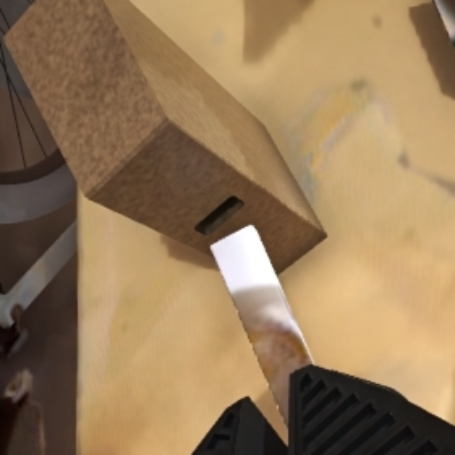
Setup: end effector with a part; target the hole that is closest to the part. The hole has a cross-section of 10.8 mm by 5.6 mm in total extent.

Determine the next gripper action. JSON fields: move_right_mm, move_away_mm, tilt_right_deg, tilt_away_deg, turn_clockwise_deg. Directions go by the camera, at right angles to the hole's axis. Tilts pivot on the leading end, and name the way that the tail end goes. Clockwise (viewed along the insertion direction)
{"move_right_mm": -0.2, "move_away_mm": 2.4, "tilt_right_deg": 5, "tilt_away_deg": 0, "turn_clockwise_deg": -13}
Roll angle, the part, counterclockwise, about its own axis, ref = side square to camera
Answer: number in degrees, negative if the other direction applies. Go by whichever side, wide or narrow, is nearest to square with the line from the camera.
8
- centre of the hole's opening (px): [219, 216]
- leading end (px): [233, 239]
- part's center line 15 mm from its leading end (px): [262, 307]
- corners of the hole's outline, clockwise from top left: [192, 229], [232, 194], [246, 203], [207, 236]
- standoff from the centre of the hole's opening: 7.2 mm
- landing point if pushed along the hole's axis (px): [217, 209]
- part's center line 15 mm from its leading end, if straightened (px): [268, 303]
